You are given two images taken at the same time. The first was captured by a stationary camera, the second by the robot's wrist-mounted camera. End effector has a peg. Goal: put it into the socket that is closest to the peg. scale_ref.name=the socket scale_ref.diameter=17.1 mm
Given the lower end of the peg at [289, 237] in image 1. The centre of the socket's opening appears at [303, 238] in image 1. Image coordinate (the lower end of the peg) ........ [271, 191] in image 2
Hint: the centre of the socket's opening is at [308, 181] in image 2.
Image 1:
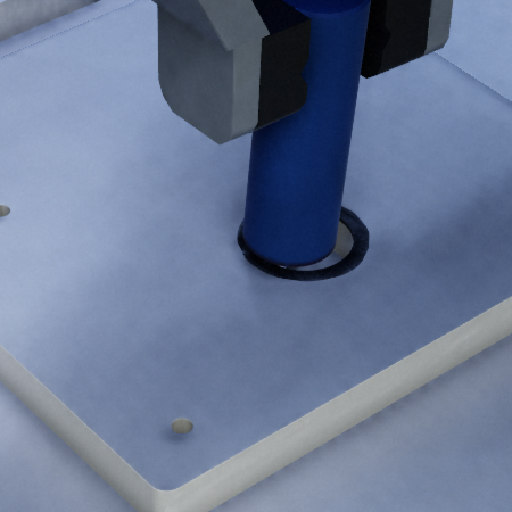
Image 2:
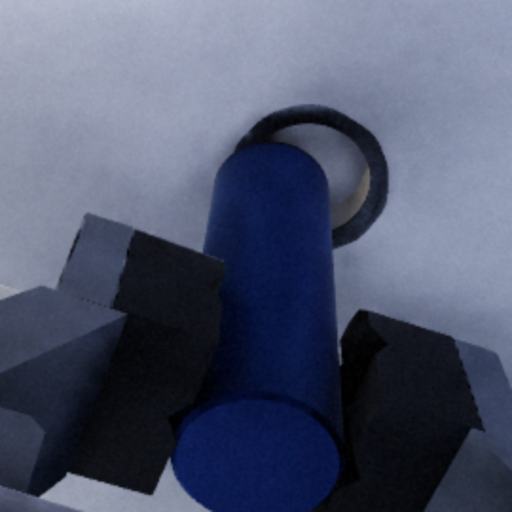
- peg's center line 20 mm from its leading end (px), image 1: [300, 142]
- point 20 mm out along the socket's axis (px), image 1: [306, 141]
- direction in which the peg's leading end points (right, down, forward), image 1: [-0.09, 0.68, 0.72]
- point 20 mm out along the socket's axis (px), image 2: [308, 251]
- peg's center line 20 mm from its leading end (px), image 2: [266, 275]
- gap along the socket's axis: 3.5 mm
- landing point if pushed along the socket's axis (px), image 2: [272, 180]
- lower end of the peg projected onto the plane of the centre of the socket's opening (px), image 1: [288, 254]
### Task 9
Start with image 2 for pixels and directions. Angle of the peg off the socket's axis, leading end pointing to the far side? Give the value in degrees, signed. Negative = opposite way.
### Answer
-4
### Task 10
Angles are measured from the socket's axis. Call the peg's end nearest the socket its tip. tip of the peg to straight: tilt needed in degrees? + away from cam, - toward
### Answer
+4°
